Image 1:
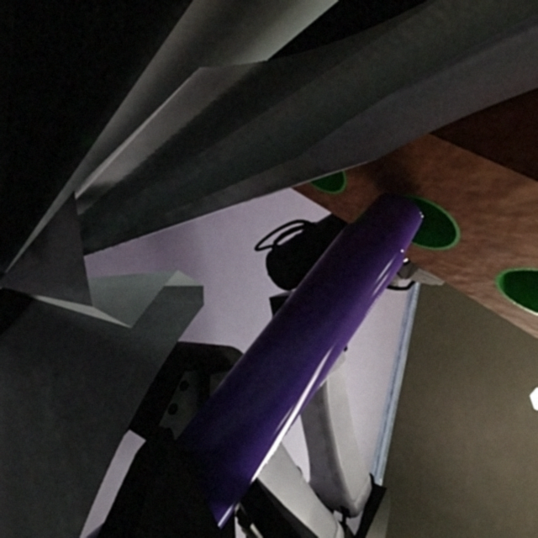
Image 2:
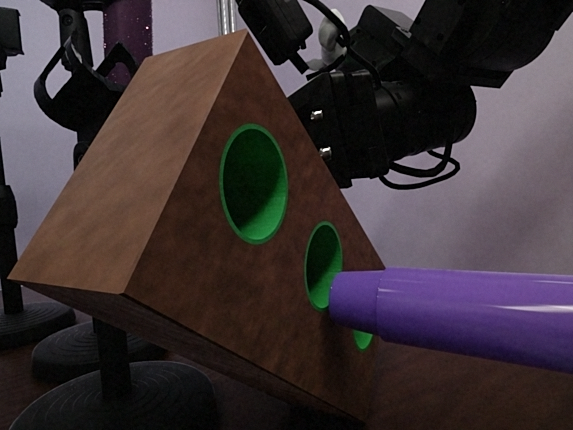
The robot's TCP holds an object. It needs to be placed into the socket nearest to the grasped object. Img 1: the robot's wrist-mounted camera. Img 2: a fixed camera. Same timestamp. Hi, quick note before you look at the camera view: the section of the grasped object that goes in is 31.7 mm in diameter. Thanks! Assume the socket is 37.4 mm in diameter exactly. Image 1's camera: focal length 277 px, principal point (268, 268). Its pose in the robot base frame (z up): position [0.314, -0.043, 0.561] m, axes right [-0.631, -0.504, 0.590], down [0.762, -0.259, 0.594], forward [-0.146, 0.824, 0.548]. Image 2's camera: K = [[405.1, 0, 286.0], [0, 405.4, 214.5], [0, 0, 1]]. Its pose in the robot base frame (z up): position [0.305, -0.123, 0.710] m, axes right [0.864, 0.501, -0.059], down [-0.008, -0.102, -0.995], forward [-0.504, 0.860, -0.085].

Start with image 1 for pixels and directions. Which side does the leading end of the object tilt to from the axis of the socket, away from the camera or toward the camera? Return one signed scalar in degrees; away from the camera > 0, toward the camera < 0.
1
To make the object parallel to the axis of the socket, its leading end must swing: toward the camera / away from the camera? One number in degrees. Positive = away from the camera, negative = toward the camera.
-1
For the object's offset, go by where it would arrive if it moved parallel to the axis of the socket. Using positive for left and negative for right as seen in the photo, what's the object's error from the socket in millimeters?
+11.1 mm
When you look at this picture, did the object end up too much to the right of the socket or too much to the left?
left
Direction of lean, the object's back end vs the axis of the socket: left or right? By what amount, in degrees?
Right, 1°
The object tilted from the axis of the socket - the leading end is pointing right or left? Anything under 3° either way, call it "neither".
neither
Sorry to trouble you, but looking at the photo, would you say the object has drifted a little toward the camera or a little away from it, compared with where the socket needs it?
toward
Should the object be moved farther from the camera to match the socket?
Yes
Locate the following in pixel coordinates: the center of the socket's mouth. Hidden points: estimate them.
(416, 223)
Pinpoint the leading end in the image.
(398, 209)
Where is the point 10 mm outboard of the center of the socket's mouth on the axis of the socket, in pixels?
(406, 238)
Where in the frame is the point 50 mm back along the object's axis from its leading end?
(339, 289)
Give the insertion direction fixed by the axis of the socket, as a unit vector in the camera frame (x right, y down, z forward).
[0.63, -0.76, 0.15]
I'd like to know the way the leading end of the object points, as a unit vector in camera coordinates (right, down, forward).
[0.62, -0.77, 0.16]
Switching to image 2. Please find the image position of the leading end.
(338, 298)
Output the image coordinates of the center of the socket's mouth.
(325, 265)
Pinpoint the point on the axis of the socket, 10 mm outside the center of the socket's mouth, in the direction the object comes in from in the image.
(345, 267)
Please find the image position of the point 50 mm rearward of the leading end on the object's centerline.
(456, 311)
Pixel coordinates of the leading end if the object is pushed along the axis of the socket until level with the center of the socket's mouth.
(328, 297)
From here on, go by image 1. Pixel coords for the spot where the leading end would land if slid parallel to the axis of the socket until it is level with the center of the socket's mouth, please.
(404, 202)
